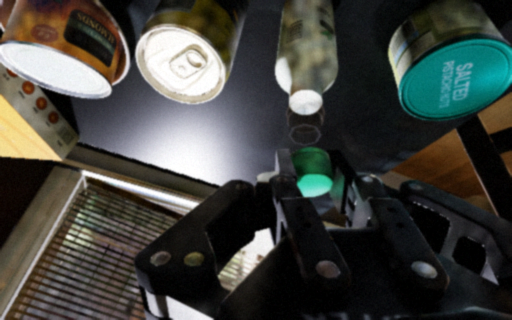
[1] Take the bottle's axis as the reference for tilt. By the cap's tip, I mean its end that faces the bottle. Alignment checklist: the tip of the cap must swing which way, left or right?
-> right

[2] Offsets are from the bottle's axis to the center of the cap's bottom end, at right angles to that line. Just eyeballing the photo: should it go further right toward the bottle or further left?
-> It should go further left.

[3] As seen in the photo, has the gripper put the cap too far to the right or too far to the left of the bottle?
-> It has put it too far to the right.
